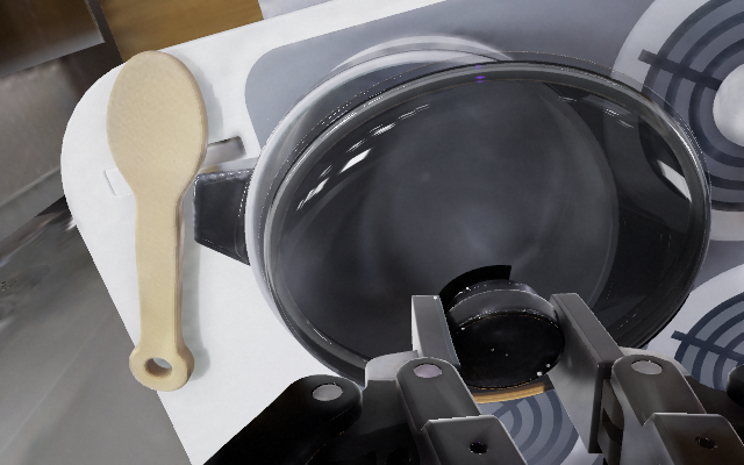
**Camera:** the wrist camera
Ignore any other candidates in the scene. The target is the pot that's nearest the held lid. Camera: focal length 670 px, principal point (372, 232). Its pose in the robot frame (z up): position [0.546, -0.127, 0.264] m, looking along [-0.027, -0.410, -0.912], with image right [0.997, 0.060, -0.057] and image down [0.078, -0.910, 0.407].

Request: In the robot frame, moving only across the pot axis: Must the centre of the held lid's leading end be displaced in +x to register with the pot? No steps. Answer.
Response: No
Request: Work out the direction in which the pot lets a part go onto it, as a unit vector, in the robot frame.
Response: [0.00, 0.00, -1.00]
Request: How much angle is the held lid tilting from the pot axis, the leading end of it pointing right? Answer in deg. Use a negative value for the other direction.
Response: -2
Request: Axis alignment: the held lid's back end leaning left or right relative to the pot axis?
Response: Right
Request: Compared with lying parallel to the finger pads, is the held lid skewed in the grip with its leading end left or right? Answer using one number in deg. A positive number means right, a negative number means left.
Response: 0
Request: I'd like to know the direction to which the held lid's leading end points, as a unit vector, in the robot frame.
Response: [-0.10, 0.31, -0.94]
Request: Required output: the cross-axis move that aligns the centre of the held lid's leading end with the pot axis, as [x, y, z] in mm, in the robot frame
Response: [-11.9, -15.6, 0.0]
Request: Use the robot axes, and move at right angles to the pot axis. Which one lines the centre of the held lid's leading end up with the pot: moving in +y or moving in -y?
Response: -y
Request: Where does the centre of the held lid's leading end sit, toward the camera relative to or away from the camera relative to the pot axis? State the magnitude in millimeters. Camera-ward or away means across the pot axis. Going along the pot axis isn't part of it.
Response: Toward, 12.7 mm
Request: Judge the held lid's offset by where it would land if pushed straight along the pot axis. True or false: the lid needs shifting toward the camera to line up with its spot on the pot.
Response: False
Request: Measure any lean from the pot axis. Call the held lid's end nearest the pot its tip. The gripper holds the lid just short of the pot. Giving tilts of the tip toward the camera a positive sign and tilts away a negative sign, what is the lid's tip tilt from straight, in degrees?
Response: +19°
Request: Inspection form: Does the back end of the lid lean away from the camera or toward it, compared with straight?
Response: The back end leans 19° away from the camera.
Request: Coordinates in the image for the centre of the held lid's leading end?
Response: (479, 249)
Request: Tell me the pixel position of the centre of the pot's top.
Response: (428, 241)
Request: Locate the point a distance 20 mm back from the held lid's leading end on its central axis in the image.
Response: (491, 304)
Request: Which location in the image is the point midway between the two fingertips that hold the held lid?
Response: (490, 330)
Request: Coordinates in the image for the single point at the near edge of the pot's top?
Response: (402, 52)
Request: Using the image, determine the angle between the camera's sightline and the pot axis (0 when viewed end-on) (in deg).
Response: 25°
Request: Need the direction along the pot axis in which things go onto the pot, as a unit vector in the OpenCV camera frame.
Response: [0.06, -0.41, 0.91]
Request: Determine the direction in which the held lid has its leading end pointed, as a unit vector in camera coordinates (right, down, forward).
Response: [-0.03, -0.68, 0.74]
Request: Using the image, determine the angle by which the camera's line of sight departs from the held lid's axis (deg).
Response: 45°
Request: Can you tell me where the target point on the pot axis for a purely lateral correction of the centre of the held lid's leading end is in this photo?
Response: (431, 295)
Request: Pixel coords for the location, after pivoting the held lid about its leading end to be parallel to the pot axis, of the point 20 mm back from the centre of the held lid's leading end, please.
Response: (487, 284)
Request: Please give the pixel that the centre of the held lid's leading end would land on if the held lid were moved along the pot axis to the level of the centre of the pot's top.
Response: (469, 201)
